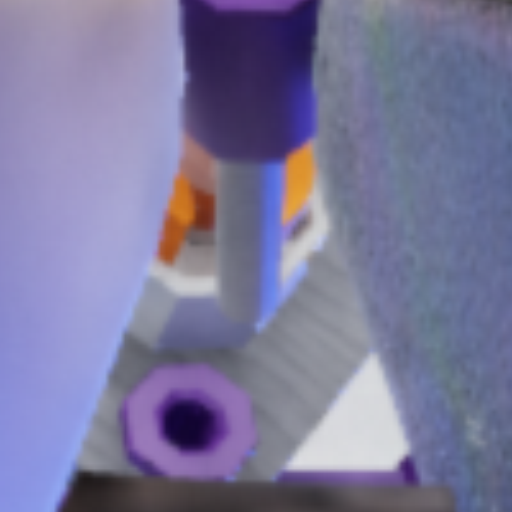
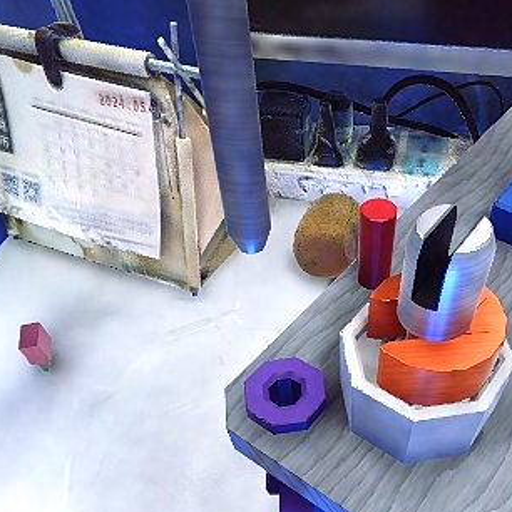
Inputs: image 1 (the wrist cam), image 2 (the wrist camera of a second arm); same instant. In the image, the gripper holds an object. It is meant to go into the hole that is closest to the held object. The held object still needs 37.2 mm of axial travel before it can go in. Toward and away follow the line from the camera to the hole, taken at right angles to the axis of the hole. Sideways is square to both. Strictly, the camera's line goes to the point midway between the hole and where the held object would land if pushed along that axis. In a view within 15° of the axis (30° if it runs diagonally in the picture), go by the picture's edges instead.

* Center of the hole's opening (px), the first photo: [192, 421]
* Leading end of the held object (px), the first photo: [247, 310]
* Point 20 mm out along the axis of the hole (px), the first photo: [227, 362]
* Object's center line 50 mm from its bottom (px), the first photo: [252, 47]
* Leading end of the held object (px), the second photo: [252, 249]
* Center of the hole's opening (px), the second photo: [284, 389]
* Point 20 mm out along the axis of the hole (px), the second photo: [273, 329]
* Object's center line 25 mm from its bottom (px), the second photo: [225, 62]
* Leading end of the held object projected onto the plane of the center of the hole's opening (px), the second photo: [278, 382]
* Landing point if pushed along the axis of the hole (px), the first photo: [178, 430]
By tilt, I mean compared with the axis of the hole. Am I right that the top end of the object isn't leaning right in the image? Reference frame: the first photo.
Yes
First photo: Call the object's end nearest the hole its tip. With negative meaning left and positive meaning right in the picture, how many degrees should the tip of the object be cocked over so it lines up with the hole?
-12°
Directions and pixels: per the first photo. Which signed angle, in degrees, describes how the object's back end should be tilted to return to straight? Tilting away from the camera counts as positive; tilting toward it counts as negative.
+7°
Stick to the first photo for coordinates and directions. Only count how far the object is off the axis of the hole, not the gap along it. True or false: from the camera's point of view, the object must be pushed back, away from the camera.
True
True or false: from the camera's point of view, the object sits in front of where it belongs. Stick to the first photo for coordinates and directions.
True
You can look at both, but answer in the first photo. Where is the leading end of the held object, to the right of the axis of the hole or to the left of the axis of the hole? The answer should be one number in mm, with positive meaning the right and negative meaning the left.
-1.0
